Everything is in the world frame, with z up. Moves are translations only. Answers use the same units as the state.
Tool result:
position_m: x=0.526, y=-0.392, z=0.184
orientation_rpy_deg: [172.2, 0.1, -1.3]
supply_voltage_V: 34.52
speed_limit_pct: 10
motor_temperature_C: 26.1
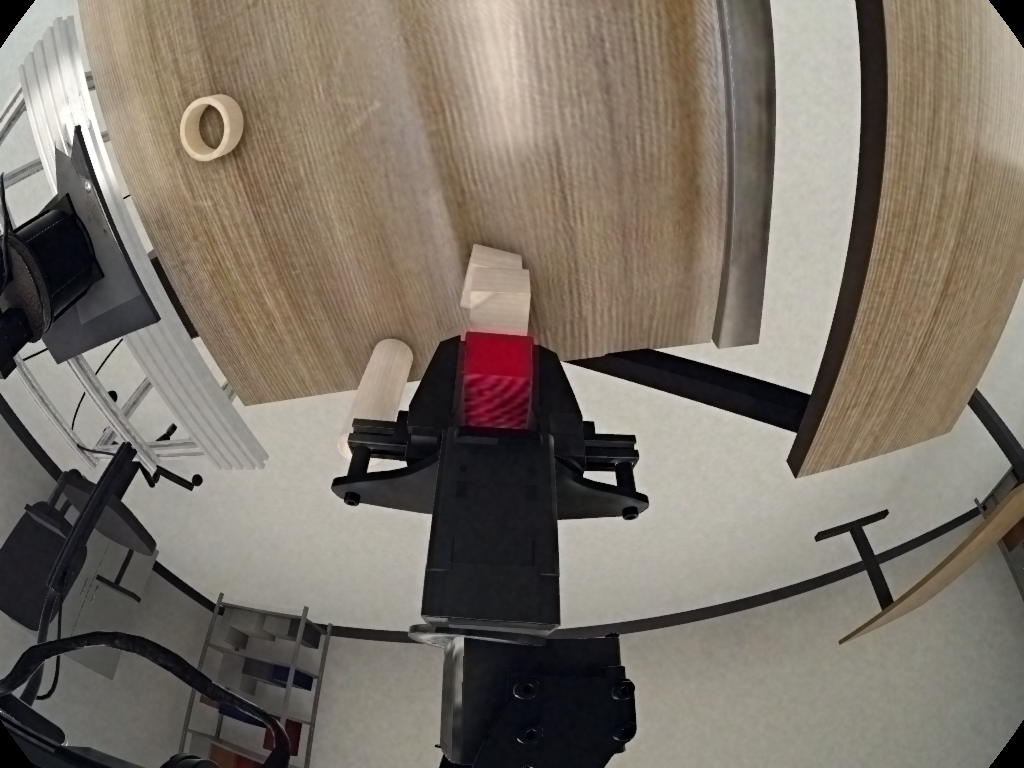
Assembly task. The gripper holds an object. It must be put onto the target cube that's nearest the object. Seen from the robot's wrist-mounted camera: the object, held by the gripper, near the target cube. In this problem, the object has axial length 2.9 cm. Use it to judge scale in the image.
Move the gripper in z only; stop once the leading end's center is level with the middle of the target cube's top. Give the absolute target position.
x=0.526, y=-0.392, z=0.147

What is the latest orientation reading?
[172.2, 0.1, -1.3]
